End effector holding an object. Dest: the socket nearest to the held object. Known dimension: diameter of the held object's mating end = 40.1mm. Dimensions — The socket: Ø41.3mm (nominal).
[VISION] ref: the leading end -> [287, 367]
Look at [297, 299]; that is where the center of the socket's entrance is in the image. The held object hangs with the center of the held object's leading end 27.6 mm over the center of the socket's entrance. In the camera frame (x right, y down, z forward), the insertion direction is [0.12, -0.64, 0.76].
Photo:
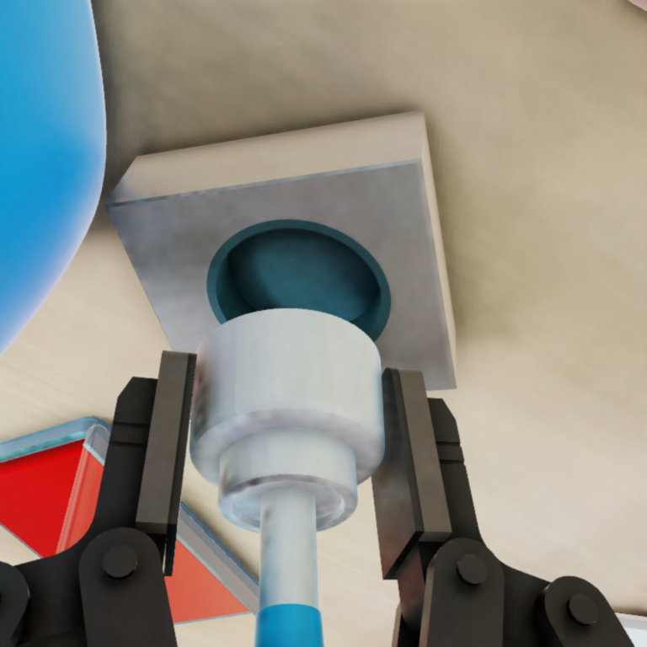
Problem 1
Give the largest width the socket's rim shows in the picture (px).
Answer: 167
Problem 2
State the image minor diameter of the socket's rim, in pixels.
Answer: 129
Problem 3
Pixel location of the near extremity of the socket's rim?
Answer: [313, 230]
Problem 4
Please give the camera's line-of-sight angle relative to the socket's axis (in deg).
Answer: 39
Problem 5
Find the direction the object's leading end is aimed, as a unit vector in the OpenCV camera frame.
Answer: [-0.04, -0.77, 0.64]
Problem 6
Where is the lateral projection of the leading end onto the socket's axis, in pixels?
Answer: [278, 376]
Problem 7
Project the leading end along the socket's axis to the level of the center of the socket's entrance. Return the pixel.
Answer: [305, 290]
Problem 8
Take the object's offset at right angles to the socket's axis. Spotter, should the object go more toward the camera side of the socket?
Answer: No
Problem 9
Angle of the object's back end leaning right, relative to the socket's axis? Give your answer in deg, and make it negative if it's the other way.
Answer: 11
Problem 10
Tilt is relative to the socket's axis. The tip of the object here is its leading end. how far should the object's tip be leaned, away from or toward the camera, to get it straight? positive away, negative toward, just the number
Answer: +8°
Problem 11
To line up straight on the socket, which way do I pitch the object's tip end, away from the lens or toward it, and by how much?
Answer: Away from the lens, 8°
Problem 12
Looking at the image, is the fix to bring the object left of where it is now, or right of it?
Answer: The fix is to bring it left.
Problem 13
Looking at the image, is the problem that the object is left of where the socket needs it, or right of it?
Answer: It's right of it.
